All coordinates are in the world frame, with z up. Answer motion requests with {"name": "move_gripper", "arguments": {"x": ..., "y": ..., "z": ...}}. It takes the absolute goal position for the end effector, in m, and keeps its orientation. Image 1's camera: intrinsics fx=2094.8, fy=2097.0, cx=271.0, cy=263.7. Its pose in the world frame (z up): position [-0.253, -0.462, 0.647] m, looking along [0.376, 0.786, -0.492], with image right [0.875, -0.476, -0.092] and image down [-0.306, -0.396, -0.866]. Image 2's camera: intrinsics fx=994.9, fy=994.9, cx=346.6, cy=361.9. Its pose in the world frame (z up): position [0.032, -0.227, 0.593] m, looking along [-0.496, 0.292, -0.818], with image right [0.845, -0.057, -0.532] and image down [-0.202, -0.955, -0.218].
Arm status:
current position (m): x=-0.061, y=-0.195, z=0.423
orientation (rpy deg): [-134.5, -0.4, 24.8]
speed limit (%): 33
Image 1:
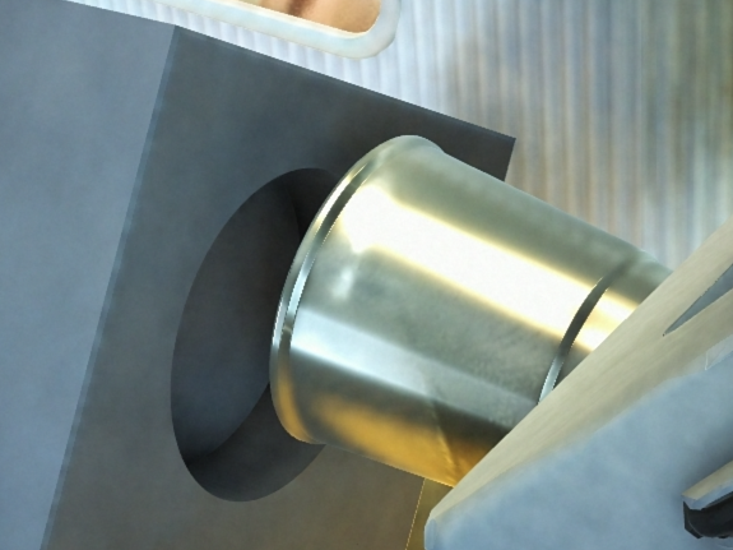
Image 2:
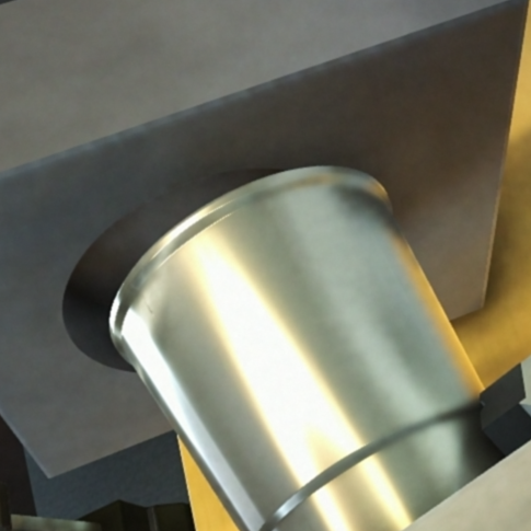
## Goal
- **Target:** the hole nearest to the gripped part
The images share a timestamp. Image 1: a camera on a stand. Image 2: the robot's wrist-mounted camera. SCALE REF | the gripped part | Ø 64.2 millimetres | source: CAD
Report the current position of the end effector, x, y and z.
x=-0.061, y=-0.195, z=0.423

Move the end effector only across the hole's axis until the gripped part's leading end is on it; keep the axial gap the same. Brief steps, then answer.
Now at x=-0.061, y=-0.195, z=0.423
Move by x=-0.012, y=-0.005, z=-0.007
x: -0.061 - 0.012 = -0.073
y: -0.195 - 0.005 = -0.200
z: 0.423 - 0.007 = 0.416
So: {"name": "move_gripper", "arguments": {"x": -0.073, "y": -0.200, "z": 0.416}}

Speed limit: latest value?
33%
